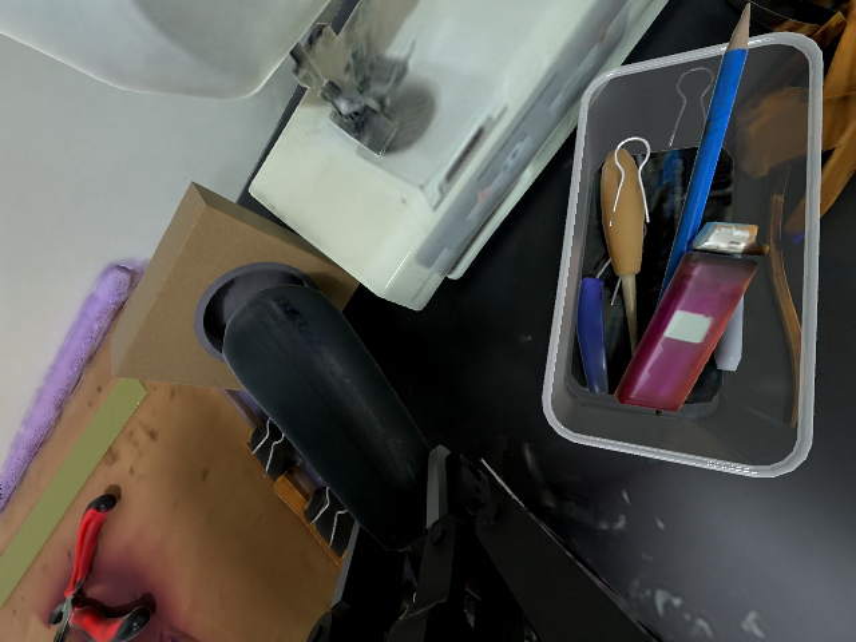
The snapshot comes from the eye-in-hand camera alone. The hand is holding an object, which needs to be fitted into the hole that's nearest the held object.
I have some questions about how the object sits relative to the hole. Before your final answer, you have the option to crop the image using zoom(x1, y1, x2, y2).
zoom(100, 170, 490, 560)
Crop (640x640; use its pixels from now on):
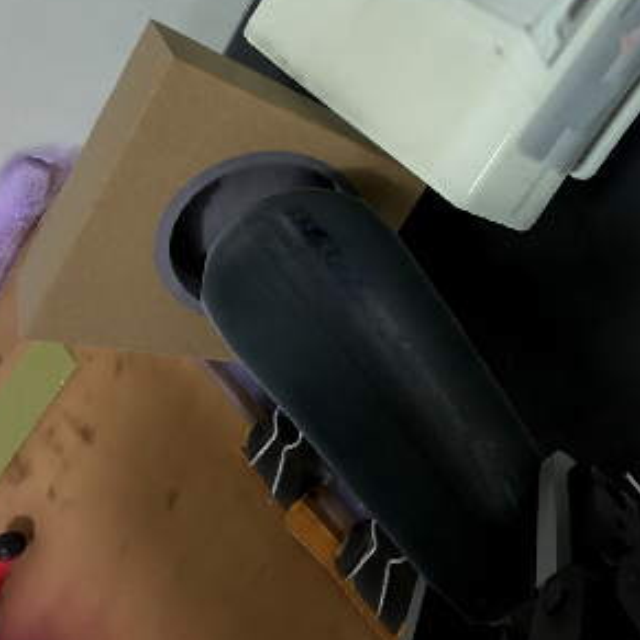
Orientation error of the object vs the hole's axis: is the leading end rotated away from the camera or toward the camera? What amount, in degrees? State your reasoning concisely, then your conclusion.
If it were straight, the object would be seen about 35° from end-on
It's seen about 57° from end-on
Its back end leans 57 - 35 = 22° away from the camera, so its leading end points toward the camera
=> toward, 22 deg
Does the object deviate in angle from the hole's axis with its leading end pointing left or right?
left
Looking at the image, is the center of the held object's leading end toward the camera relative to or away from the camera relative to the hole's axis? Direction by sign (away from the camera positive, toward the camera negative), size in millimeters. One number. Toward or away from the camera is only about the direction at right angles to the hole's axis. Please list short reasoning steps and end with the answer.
Leading end at (278, 238), hole at (270, 242)
Gap along the axis ≈ 11.4 mm
Pushed straight in, it lands at (266, 218)
Its miss has a component of 23.0 px toward the camera
Scale that way ≈ 2.84 px/mm
Offset = 23.0 / 2.84 = 8.1 mm
=> -8.1
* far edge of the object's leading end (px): (293, 271)
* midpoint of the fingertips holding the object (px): (517, 551)
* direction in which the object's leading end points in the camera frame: [-0.65, -0.70, 0.29]
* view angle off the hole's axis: 35 deg
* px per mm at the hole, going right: 3.6
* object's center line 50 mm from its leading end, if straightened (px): (343, 348)
